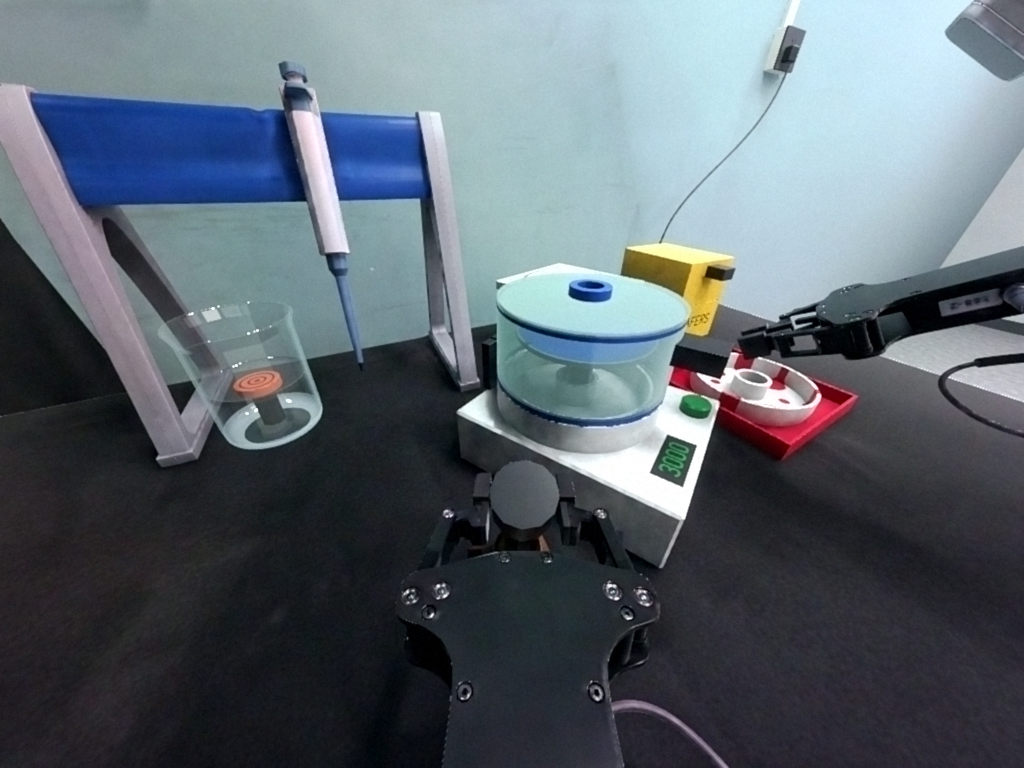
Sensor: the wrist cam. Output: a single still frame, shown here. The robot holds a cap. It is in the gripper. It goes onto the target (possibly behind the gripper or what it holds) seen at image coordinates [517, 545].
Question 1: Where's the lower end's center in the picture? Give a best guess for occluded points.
(523, 507)
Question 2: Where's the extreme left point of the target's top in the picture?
(494, 544)
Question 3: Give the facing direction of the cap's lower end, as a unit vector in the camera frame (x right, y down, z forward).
[0.00, 0.61, 0.79]
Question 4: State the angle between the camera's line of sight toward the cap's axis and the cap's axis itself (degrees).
18 degrees
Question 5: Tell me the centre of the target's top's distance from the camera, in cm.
19.7 cm
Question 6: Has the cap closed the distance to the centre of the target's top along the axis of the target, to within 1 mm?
no
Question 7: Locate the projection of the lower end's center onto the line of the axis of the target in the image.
(518, 532)
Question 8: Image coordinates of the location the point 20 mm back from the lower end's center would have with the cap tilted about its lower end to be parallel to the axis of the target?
(524, 481)
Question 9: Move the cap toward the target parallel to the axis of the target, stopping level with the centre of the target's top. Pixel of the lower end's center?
(522, 520)
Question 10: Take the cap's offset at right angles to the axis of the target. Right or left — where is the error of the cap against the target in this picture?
Right
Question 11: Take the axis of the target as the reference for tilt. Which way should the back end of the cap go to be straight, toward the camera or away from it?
Away from the camera, by 20°.
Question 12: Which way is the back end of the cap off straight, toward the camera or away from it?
Toward the camera, by 20°.
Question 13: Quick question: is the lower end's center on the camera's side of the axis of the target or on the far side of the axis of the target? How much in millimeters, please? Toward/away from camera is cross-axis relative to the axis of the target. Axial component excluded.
far side, 15 mm
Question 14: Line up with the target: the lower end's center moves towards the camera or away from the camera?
towards
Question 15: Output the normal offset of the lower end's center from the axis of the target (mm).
15 mm
